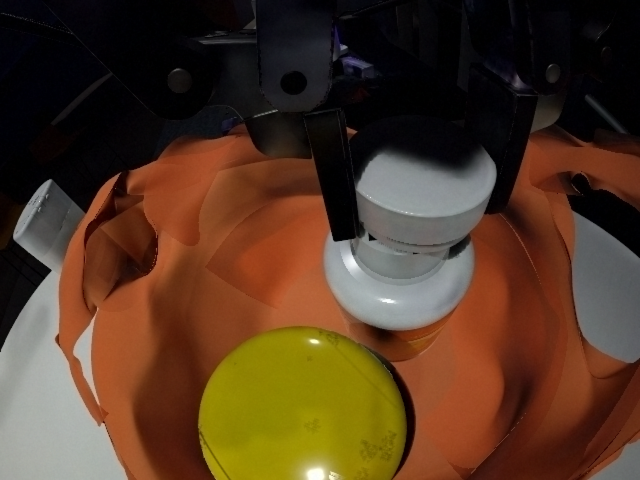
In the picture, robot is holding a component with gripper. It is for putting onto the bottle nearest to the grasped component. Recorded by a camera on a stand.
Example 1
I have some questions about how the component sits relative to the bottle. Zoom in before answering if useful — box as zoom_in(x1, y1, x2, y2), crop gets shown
zoom_in(290, 80, 530, 320)
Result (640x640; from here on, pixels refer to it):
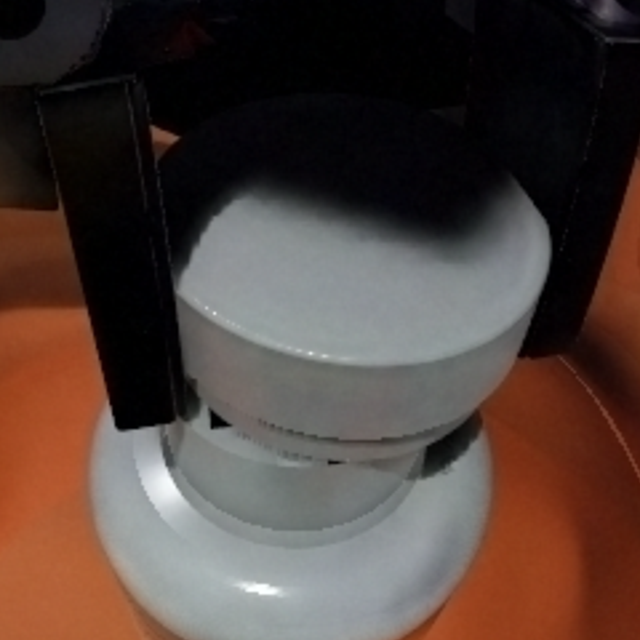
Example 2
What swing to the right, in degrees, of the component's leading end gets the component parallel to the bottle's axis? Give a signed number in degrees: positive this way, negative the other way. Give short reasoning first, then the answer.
Leading end at (336, 317)
10 mm back along its center line: (343, 249)
If it were straight, that would be at (341, 249)
The difference has a component of 2.3 px to the right
At about 9.96 px/mm, that's 2.3 / 9.96 = 0.2 mm
Its top leans asin(0.2 / 10) = 1° that way, so its leading end points to the left
So: 1
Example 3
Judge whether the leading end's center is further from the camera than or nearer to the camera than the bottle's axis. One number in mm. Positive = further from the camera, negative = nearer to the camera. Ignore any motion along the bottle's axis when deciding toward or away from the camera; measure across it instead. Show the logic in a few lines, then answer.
Leading end at (336, 317), bottle at (297, 339)
Gap along the axis ≈ 1.7 mm
Pushed straight on, it lands at (335, 327)
Its miss has a component of 15.3 px further from the camera
Scale that way ≈ 6.87 px/mm
Offset = 15.3 / 6.87 = 2.2 mm
So: 2.2
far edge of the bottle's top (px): (304, 240)
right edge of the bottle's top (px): (443, 352)
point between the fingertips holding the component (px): (331, 329)
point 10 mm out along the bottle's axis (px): (299, 274)
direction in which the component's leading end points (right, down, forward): [0.18, 0.56, 0.81]
